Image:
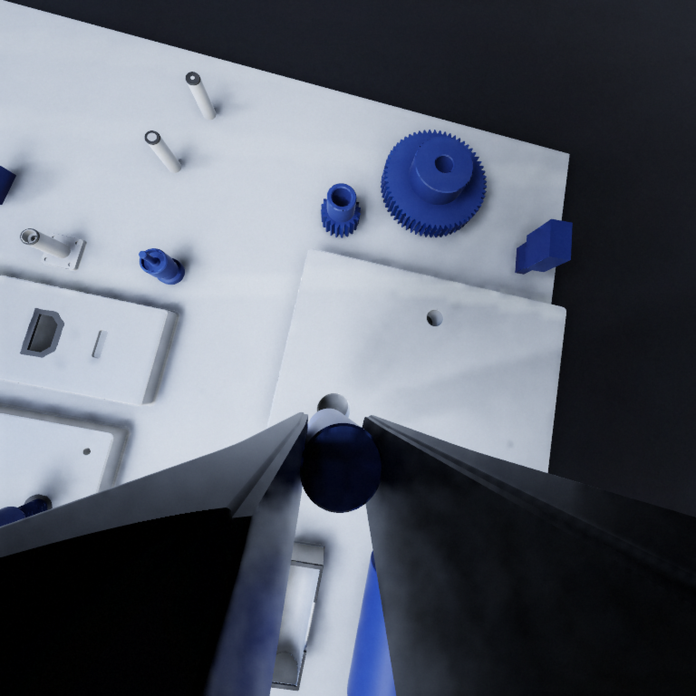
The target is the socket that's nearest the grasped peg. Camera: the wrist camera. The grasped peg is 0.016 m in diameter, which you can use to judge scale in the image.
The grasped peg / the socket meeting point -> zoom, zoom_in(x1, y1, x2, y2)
zoom_in(210, 370, 380, 540)
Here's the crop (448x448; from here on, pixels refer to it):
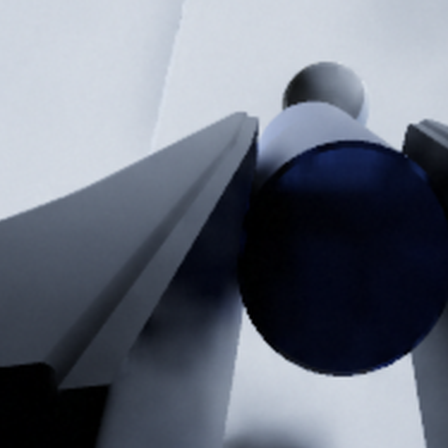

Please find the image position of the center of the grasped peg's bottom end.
(311, 158)

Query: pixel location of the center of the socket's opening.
(326, 105)

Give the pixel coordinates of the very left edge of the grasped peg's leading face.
(255, 159)

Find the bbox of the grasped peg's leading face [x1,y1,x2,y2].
[255, 101, 366, 216]

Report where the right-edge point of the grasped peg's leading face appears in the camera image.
(366, 156)

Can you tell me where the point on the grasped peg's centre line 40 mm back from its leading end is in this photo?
(337, 225)

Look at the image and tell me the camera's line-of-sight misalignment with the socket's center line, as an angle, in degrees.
9°

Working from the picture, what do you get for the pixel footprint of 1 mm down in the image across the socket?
5.3

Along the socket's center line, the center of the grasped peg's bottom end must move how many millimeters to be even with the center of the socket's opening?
Hard to tell when looking along the axis: roughly 23 to 37 mm. A look from the side would help.

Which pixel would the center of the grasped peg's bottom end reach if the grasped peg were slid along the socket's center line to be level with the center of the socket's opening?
(312, 119)

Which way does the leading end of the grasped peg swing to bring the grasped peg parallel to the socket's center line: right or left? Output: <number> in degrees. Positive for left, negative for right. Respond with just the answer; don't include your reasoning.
-3

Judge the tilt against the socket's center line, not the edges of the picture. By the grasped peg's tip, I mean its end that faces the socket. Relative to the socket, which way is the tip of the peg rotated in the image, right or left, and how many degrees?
Left, 3 degrees

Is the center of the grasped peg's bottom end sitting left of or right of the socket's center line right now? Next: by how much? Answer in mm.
Left, 3 mm

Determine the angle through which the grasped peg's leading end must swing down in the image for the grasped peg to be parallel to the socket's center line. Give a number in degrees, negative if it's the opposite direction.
-5

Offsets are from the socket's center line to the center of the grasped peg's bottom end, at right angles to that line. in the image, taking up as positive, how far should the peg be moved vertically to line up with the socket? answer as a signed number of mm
+3 mm

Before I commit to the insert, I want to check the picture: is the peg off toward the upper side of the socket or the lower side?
It's off toward the lower side in the picture.
